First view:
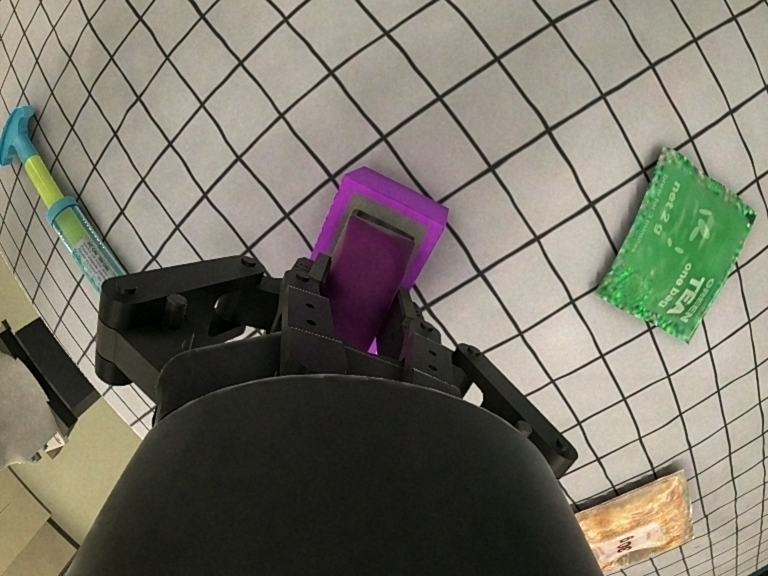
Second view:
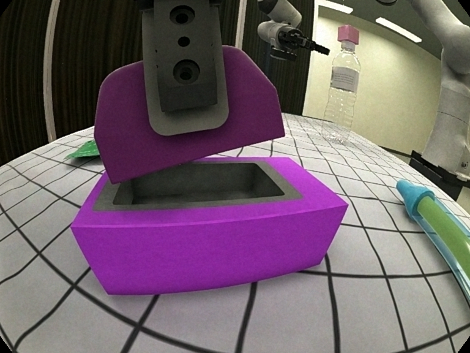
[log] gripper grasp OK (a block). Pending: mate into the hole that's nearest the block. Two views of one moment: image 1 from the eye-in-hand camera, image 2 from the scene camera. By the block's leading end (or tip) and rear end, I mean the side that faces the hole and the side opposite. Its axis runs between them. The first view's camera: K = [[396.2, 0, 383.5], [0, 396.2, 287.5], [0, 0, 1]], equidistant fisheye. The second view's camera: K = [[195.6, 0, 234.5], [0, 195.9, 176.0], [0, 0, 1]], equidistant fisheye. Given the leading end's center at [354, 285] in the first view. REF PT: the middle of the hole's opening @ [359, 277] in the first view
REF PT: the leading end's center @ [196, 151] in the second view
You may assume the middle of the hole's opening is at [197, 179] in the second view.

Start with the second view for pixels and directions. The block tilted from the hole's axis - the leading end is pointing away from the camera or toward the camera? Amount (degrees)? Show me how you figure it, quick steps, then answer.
Leading end at [196, 151]
10 mm back along its center line: [189, 126]
If it were straight, that would be at [196, 126]
The difference has a component of 0.9 px away from the camera
At about 0.55 px/mm, that's 0.9 / 0.55 = 1.6 mm
Its rear end leans asin(1.6 / 10) = 9° that way, so its leading end points toward the camera
Answer: 9 degrees toward
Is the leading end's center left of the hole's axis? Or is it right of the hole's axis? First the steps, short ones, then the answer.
Leading end at [196, 151], hole at [197, 179]
Gap along the axis ≈ 11.9 mm
Pushed straight in, it lands at [195, 179]
Its miss has a component of 2.2 px left
Scale that way ≈ 2.42 px/mm
Offset = 2.2 / 2.42 = 0.9 mm
Answer: left
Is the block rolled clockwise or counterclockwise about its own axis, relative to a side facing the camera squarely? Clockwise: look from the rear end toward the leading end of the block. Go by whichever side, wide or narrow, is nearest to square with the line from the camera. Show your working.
Across its leading end, its midline runs from [122, 174] to [268, 133]
Square to the camera, that would run from [123, 173] to [269, 133]
So it's rolled about 2° counterclockwise
Answer: counterclockwise
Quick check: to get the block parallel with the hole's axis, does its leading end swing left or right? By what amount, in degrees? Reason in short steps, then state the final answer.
Leading end at [196, 151]
10 mm back along its center line: [189, 126]
If it were straight, that would be at [196, 126]
The difference has a component of 7.2 px left
At about 2.65 px/mm, that's 7.2 / 2.65 = 2.7 mm
Its rear end leans asin(2.7 / 10) = 16° that way, so its leading end points right
Answer: 16 degrees left
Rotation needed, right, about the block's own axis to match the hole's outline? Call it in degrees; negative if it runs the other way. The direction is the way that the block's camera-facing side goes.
-1
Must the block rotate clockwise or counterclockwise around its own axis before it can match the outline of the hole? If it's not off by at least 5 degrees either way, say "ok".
ok
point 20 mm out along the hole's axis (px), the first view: [348, 293]
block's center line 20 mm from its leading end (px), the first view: [355, 297]
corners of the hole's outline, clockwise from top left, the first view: [354, 207], [416, 238], [363, 340], [309, 312]
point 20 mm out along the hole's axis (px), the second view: [199, 131]
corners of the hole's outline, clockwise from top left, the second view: [129, 166], [256, 162], [286, 195], [110, 205]
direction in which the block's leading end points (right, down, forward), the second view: [0.21, 0.92, 0.32]
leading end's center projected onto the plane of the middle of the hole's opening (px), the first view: [360, 276]
